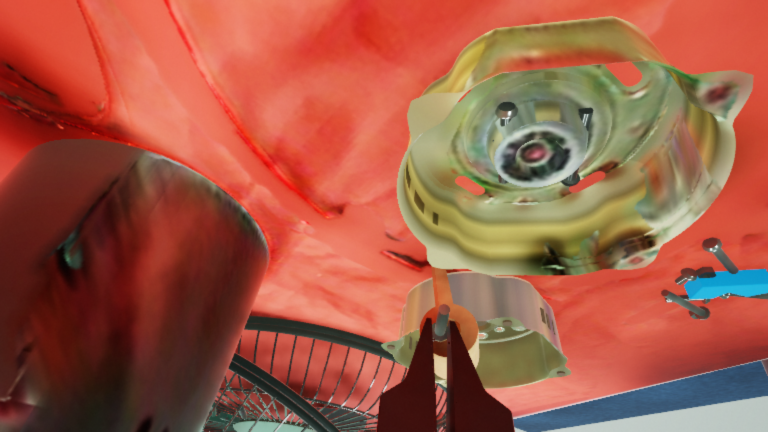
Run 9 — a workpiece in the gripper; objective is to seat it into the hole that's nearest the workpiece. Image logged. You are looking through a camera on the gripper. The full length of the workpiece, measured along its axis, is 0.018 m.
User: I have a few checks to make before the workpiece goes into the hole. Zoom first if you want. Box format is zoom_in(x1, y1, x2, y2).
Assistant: zoom_in(390, 290, 490, 390)
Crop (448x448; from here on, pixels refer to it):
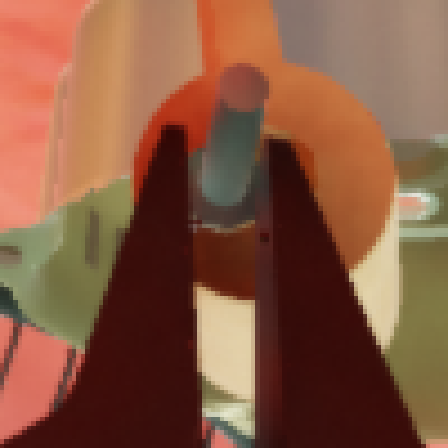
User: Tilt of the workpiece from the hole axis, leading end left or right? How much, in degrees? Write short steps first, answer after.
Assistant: Leading end at (220, 198)
10 mm back along its center line: (232, 138)
If it were straight, that would be at (207, 133)
The difference has a component of 23.5 px right
At about 14.96 px/mm, that's 23.5 / 14.96 = 1.6 mm
Its rear end leans asin(1.6 / 10) = 9° that way, so its leading end points left
So: left, 9°
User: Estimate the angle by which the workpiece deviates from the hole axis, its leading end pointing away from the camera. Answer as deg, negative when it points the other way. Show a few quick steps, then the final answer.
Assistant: Leading end at (220, 198)
10 mm back along its center line: (232, 138)
If it were straight, that would be at (207, 133)
The difference has a component of 8.1 px closer to the camera
At about 13.76 px/mm, that's 8.1 / 13.76 = 0.6 mm
Its rear end leans asin(0.6 / 10) = 3° that way, so its leading end points farther from the camera
So: +3
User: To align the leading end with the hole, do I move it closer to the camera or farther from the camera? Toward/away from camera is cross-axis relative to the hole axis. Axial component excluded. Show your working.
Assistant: Leading end at (220, 198), hole at (261, 175)
Gap along the axis ≈ 4.1 mm
Pushed straight in, it lands at (225, 223)
Its miss has a component of 41.7 px closer to the camera
Scale that way ≈ 12.91 px/mm
Offset = 41.7 / 12.91 = 3.2 mm
So: farther
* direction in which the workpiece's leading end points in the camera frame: [0.02, 0.63, 0.78]
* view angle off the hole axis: 26°
